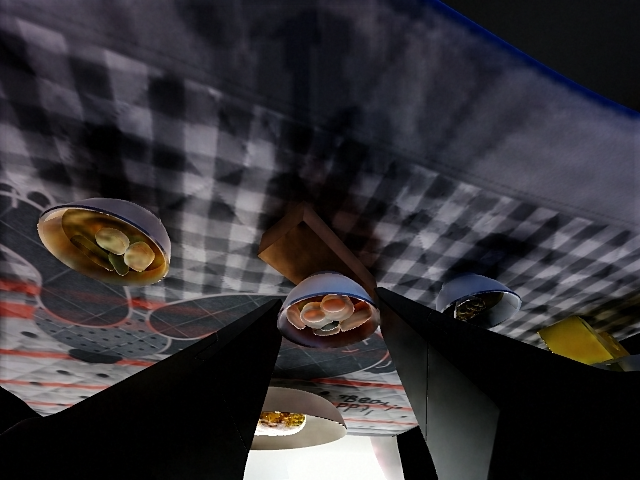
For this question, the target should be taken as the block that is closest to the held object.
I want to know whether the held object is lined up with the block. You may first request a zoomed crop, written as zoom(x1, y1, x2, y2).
zoom(190, 120, 440, 370)
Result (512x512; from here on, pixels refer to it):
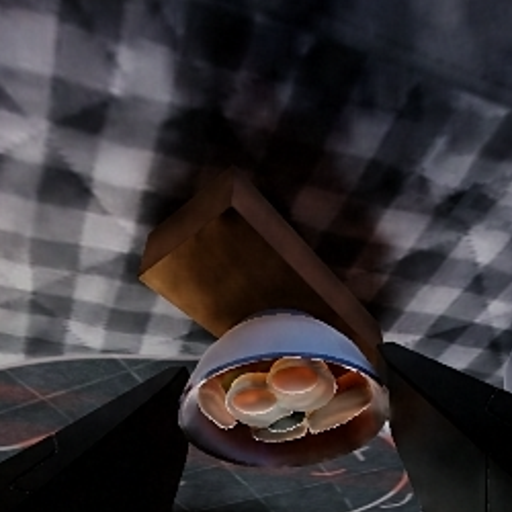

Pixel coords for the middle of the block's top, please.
(277, 327)

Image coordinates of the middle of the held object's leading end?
(278, 339)

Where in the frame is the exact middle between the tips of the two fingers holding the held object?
(290, 367)

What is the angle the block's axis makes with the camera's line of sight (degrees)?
51°

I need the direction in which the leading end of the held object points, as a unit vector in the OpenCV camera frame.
[-0.03, -0.66, 0.75]

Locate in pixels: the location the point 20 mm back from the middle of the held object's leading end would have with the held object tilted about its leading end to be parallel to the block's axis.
(282, 419)

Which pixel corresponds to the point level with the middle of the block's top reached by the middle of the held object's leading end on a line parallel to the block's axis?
(278, 335)

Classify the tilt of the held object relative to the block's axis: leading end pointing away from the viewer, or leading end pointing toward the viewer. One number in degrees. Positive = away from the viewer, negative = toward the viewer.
0

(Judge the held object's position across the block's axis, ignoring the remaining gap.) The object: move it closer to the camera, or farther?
Closer

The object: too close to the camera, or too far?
Too far

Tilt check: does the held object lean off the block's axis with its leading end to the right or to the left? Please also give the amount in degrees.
Left, 1°
